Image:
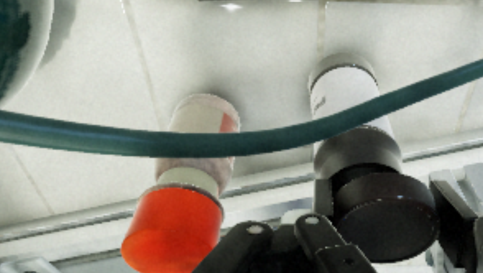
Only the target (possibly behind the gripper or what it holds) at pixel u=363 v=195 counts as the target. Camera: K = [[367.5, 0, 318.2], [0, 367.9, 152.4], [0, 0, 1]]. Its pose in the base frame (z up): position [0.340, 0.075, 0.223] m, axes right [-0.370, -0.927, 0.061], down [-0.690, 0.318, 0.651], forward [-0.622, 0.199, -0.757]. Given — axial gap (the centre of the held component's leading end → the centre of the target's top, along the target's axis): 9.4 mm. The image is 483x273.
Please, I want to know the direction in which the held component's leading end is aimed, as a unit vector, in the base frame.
[-0.03, -0.07, -1.00]
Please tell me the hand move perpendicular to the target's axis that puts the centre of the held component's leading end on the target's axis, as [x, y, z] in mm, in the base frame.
[1.5, 6.3, 0.0]
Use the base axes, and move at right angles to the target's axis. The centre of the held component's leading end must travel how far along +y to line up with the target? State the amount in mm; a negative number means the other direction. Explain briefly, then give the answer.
Move right ≈ -6.4 mm, along [-0.14, -0.99, 0.00]
Move farther from the camera ≈ -0.6 mm, along [-0.99, 0.14, 0.00]
y: -6.4 × -0.99 + -0.6 × 0.14 = 6.3 mm
Answer: 6.3
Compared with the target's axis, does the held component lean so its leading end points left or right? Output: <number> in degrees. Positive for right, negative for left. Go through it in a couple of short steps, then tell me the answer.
Leading end at (381,208)
10 mm back along its center line: (384,227)
If it were straight, that would be at (386,227)
The difference has a component of 1.8 px left
At about 2.4 px/mm, that's 1.8 / 2.4 = 0.8 mm
Its back end leans asin(0.8 / 10) = 5° that way, so its leading end points right
Answer: 5
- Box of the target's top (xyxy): [320, 162, 406, 222]
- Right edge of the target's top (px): (407,185)
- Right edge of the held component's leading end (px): (433,201)
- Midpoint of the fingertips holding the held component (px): (377,196)
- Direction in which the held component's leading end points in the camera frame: [0.02, -0.65, 0.76]
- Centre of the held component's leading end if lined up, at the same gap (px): (367,210)
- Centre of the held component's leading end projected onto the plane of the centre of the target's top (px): (377,193)
